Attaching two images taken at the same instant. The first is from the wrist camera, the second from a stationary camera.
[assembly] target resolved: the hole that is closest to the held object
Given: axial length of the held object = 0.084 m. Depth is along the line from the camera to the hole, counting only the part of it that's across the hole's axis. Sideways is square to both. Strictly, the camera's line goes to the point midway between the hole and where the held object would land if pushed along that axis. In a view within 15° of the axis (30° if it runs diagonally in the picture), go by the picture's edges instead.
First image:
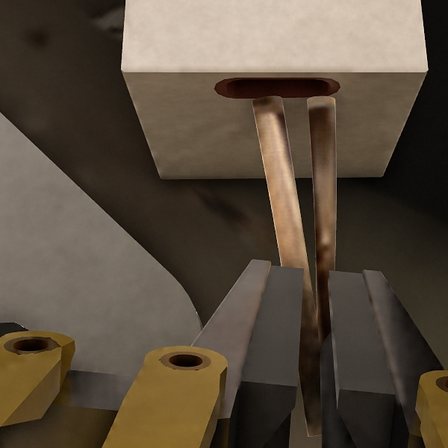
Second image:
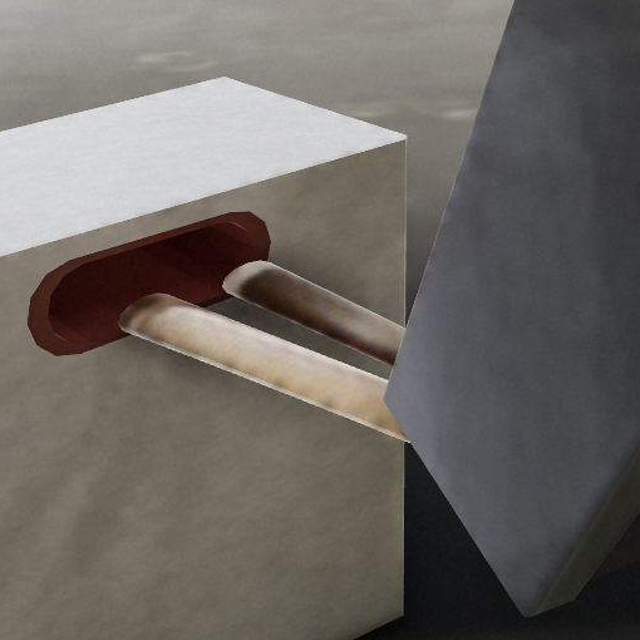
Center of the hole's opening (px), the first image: (277, 88)
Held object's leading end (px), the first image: (293, 97)
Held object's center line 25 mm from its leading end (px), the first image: (302, 184)
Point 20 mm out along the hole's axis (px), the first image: (279, 158)
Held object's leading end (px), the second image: (193, 293)
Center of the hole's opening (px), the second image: (154, 282)
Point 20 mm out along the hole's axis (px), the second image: (256, 341)
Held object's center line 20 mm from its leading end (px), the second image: (308, 342)
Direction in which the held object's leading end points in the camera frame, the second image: [-0.56, -0.28, 0.78]
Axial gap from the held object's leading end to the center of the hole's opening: 2 mm
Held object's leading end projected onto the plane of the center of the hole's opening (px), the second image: (186, 289)
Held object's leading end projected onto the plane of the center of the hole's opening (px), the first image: (293, 92)
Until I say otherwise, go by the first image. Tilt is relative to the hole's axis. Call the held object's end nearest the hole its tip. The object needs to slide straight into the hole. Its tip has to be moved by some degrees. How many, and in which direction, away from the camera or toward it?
2.0 degrees, toward the camera.
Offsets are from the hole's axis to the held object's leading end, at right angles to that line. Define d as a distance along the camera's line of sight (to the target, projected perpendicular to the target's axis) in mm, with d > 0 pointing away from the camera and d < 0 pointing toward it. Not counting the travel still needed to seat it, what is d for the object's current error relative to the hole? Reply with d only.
2
